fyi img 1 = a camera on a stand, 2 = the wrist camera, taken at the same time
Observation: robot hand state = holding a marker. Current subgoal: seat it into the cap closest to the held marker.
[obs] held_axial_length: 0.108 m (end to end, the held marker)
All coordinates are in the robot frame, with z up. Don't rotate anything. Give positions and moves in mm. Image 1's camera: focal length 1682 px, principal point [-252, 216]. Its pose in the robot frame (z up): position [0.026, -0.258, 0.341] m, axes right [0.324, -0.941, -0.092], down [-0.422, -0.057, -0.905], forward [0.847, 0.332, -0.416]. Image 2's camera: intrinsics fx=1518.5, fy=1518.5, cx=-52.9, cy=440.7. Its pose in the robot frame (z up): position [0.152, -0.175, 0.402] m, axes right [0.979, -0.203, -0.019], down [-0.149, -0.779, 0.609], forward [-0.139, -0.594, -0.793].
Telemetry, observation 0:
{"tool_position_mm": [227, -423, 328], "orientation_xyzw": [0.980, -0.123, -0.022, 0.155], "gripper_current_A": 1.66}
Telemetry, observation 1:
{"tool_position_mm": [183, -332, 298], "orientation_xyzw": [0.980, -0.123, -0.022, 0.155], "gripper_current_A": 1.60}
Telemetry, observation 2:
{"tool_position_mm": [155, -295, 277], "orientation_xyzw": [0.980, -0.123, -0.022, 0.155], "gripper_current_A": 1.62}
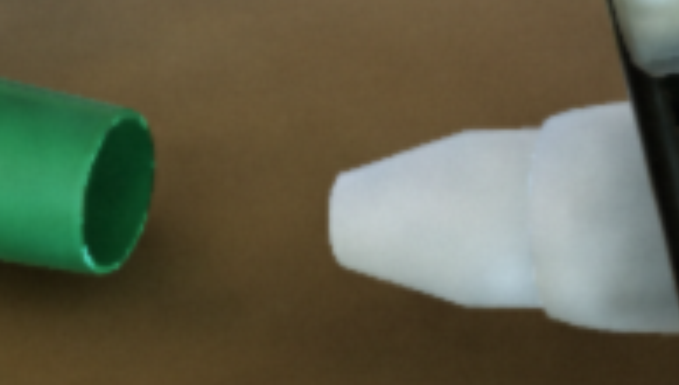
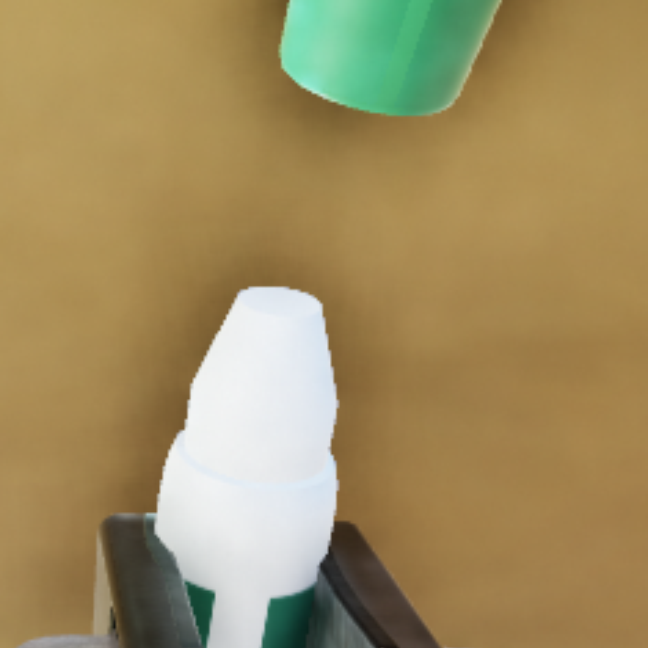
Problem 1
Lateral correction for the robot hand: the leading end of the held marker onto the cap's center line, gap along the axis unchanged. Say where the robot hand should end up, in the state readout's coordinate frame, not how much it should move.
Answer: [157, -296, 274]
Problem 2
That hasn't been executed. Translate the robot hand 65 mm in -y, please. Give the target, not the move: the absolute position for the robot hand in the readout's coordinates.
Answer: [155, -360, 277]
